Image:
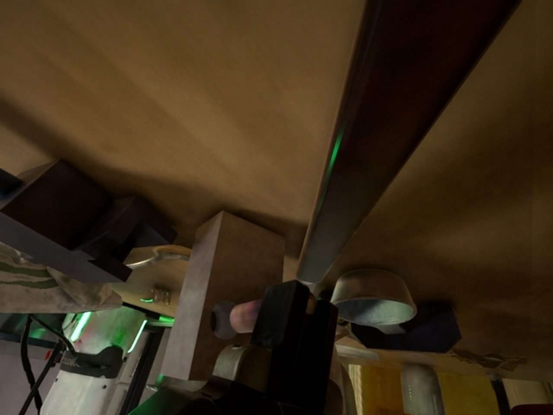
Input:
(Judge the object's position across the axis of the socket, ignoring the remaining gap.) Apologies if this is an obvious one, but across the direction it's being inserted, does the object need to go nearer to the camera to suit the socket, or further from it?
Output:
nearer

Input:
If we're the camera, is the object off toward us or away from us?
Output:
away from us
